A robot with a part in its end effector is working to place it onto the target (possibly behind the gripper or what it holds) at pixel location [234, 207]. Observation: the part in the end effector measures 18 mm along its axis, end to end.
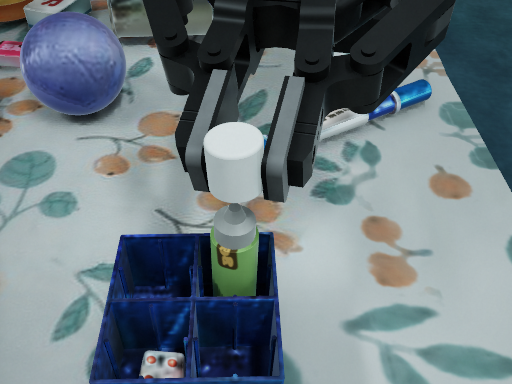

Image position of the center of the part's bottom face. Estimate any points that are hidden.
(236, 184)
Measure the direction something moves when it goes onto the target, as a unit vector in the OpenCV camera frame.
[-0.03, 0.71, 0.70]
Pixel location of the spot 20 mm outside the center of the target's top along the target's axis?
(235, 164)
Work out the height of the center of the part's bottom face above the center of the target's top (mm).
16
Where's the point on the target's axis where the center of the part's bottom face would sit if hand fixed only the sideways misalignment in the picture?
(235, 173)
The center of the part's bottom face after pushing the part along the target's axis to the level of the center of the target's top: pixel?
(236, 218)
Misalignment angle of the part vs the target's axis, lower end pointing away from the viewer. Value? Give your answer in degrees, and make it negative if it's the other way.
-2
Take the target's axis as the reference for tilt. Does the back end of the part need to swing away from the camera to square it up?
No
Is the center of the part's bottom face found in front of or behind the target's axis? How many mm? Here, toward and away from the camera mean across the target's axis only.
5 mm in front
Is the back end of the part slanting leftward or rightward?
It slants leftward.
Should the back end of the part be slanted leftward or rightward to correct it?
It should be slanted rightward.
